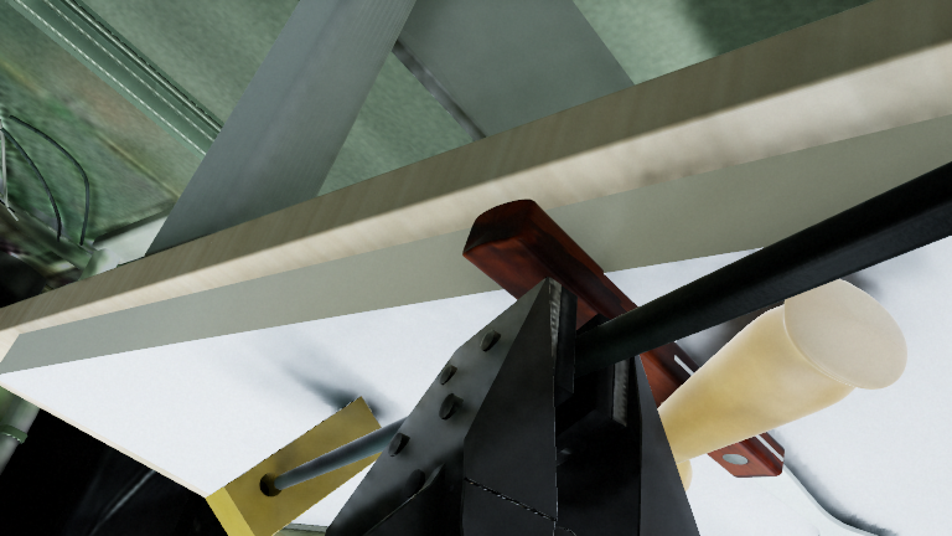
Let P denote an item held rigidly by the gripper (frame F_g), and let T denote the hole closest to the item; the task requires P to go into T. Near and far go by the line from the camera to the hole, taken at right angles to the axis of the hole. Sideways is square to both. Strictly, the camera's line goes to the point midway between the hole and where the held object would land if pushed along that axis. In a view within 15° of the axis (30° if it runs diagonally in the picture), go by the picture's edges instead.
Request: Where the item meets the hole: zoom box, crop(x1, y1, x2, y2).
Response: crop(210, 406, 340, 536)
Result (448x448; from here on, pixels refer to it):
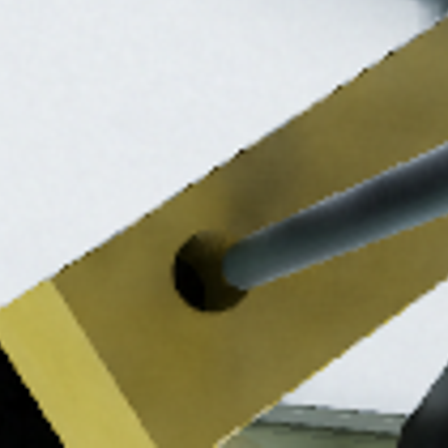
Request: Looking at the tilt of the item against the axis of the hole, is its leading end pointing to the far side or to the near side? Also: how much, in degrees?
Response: 4° to the near side
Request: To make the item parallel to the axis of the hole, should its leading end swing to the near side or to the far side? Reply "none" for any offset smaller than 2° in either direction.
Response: Far side
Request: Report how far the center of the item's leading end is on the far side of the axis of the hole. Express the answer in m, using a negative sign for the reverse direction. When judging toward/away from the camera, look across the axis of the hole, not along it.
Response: 0.0021
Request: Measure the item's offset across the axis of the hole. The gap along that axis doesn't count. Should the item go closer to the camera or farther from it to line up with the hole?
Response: Closer
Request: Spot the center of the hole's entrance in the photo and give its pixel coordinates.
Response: (213, 271)
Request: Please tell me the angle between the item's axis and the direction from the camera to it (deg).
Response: 22
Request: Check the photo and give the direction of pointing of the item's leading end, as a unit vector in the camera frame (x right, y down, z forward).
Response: [-0.53, 0.34, 0.78]
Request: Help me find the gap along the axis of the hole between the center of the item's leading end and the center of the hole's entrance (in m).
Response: 0.0001
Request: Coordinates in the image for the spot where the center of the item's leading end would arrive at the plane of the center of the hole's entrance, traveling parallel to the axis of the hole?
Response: (240, 266)
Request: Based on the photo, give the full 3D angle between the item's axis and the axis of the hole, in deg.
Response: 4
